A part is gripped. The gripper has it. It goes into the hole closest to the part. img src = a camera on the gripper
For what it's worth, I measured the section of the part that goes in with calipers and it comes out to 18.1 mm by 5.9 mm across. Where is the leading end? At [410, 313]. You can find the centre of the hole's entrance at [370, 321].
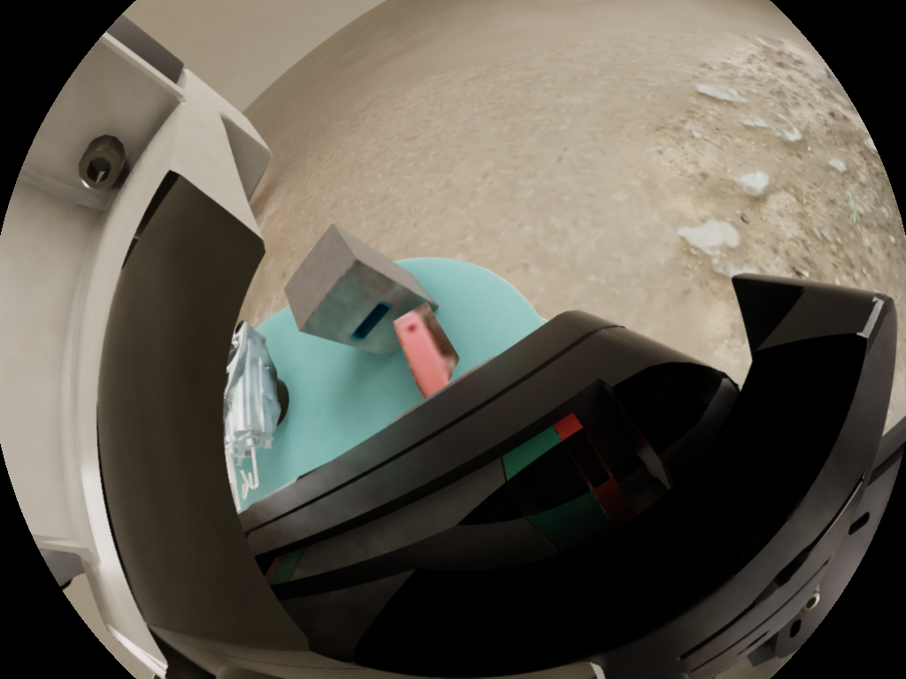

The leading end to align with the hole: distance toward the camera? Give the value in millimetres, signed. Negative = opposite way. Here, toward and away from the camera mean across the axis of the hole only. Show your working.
Leading end at [410, 313], hole at [370, 321]
Gap along the axis ≈ 4.0 mm
Pushed straight in, it lands at [405, 307]
Its miss has a component of 8.3 px away from the camera
Scale that way ≈ 1.43 px/mm
Offset = 8.3 / 1.43 = 5.8 mm
So: 5.8

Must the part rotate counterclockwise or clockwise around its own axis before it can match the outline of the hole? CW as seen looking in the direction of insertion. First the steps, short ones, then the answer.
Across its leading end, its midline runs from [392, 322] to [427, 304]
Matched to the hole, that would run from [396, 326] to [424, 300]
So it's rolled about 23° clockwise
So: counterclockwise

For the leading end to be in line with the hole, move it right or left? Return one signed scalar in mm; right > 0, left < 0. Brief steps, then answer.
Leading end at [410, 313], hole at [370, 321]
Gap along the axis ≈ 4.0 mm
Pushed straight in, it lands at [405, 307]
Its miss has a component of 36.9 px right
Scale that way ≈ 2.29 px/mm
Offset = 36.9 / 2.29 = 16.1 mm
So: -16.1

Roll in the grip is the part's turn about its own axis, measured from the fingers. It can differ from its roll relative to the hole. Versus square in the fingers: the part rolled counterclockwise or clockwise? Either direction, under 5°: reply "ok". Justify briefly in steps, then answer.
Across its leading end, its midline runs from [392, 322] to [427, 304]
Square in the fingers, that would run from [394, 325] to [425, 301]
So it's rolled about 15° clockwise
So: clockwise

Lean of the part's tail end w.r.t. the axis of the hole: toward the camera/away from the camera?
toward

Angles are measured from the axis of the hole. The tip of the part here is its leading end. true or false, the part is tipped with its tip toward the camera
false
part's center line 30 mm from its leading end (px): [438, 367]
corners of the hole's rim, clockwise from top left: [379, 302], [390, 307], [363, 339], [351, 335]
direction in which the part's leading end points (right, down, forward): [-0.43, -0.74, 0.52]
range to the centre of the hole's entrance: 13.8 cm
